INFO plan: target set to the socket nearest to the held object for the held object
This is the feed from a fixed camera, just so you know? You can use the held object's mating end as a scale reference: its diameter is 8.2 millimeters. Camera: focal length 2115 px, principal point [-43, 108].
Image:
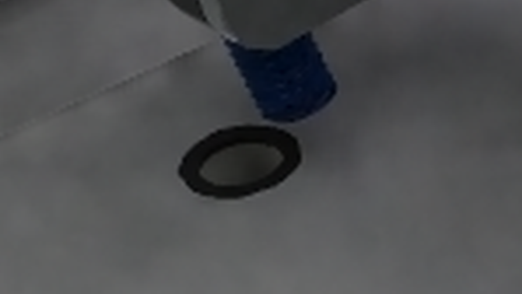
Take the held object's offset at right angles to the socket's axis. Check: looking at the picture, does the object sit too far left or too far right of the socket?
Too far right
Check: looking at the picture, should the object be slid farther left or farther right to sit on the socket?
Farther left
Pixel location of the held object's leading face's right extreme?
[337, 85]
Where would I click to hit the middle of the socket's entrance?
[240, 160]
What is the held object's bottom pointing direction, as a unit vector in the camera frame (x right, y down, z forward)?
[0.47, 0.80, 0.37]
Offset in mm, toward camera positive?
-2.8 mm
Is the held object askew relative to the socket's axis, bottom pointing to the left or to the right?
right
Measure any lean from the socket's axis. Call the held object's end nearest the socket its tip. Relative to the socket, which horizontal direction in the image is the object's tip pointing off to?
Right
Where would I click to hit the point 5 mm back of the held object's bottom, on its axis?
[279, 62]
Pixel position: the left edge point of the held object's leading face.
[262, 118]
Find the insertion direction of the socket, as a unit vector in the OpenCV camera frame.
[0.25, 0.83, 0.50]
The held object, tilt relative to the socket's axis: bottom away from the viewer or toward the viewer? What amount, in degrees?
toward, 6 degrees
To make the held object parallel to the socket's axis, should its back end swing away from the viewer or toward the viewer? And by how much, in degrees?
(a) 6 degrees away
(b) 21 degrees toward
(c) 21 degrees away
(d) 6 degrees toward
d
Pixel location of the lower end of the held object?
[299, 102]
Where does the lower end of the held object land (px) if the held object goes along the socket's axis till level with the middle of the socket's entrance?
[305, 131]
